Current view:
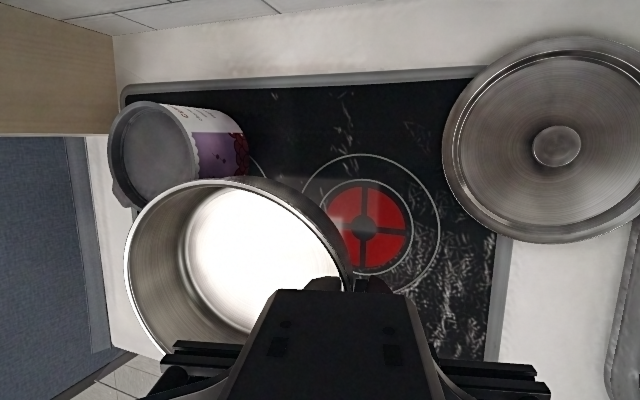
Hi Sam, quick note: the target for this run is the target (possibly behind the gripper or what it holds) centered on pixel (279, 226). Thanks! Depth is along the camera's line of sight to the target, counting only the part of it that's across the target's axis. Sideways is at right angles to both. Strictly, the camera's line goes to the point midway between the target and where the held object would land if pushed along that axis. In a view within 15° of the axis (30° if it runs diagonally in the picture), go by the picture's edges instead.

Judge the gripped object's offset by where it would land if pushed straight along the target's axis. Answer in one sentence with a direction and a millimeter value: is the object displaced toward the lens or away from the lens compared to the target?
It is displaced 19.8 mm toward the lens.
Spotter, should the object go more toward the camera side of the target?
No
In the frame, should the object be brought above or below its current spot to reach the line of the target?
Above
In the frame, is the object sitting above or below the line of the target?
Below
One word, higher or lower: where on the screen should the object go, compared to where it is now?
higher
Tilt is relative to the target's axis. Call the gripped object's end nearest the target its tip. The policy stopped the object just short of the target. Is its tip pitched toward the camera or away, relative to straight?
Its tip is pitched away from the camera.
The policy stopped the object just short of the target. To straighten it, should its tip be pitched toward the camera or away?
Its tip should be pitched toward the camera.
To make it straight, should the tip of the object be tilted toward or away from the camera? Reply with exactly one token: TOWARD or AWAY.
TOWARD
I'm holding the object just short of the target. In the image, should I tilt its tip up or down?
Down
